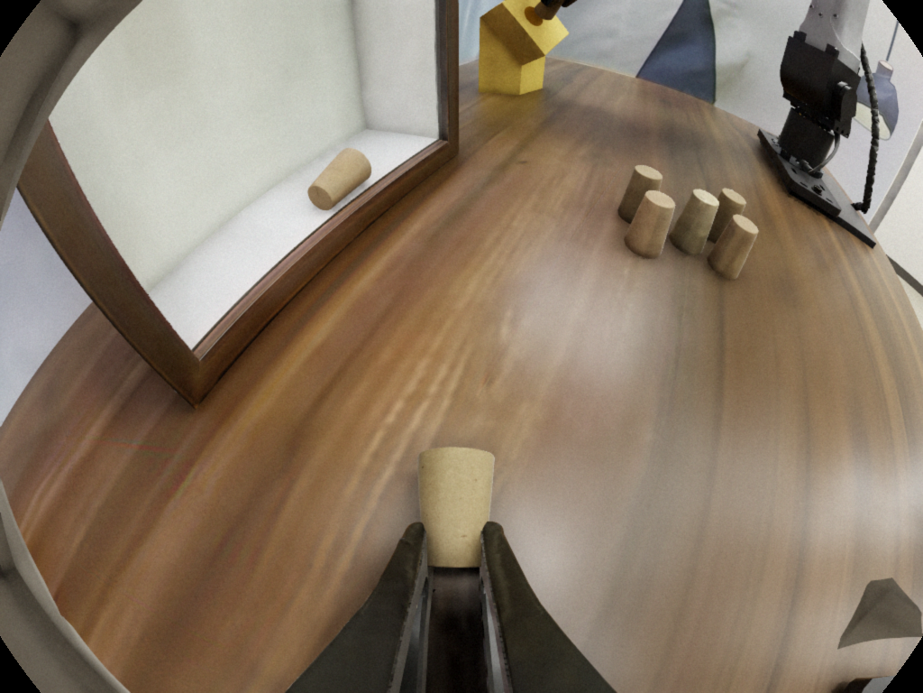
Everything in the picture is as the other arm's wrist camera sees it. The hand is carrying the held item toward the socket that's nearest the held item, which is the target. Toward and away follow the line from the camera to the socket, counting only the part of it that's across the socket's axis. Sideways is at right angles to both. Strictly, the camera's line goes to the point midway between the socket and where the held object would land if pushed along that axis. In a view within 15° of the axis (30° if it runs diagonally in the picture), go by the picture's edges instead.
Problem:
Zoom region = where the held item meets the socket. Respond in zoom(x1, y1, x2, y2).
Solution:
zoom(490, 0, 590, 100)
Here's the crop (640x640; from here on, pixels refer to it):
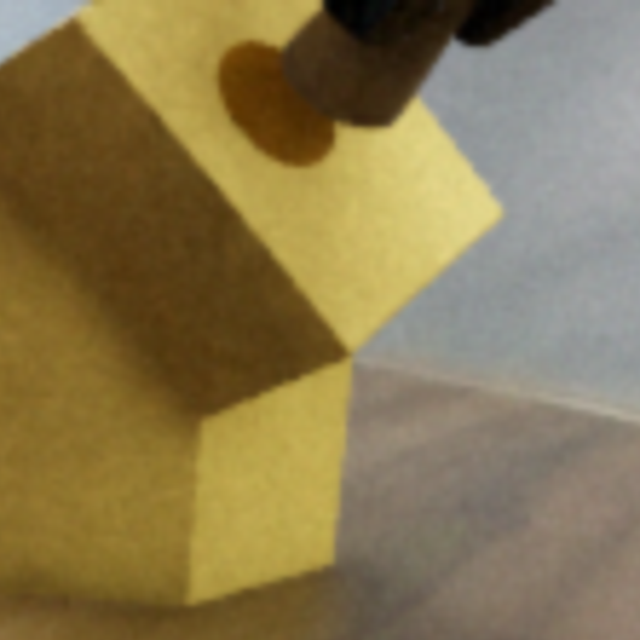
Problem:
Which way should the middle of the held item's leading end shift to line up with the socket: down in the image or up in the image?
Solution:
Up
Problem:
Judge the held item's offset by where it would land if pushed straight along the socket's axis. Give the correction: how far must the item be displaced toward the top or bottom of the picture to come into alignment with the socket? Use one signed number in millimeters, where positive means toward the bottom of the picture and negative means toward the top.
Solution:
-1.7 mm
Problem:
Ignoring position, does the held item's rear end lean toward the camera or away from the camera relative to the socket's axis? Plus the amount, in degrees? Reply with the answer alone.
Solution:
Toward, 4.8°
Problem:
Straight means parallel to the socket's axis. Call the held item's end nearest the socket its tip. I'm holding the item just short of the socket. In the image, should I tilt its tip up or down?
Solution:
Up
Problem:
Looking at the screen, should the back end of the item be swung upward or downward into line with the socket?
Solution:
downward
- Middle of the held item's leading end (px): (342, 81)
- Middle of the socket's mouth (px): (277, 103)
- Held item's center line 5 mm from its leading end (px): (357, 63)
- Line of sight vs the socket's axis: 51.3°
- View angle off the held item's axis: 50.4°
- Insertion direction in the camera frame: [-0.52, -0.27, 0.81]
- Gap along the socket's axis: 10.8 mm
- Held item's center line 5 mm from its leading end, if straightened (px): (365, 70)
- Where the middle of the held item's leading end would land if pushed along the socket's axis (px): (295, 105)
